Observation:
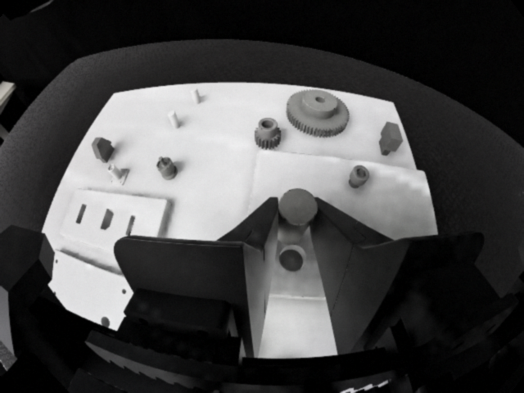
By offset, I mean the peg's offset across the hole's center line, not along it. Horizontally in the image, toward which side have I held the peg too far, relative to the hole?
The left.
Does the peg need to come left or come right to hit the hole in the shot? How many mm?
Right, 2.1 mm
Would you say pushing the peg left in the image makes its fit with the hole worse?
Yes
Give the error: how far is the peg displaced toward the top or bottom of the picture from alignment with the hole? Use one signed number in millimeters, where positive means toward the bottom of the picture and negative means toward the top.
-15.4 mm
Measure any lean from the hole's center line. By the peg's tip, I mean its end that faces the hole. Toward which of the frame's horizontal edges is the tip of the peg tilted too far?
Toward the top edge
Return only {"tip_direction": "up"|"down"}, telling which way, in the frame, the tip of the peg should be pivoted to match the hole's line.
{"tip_direction": "down"}
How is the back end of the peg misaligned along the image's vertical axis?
Tilted down
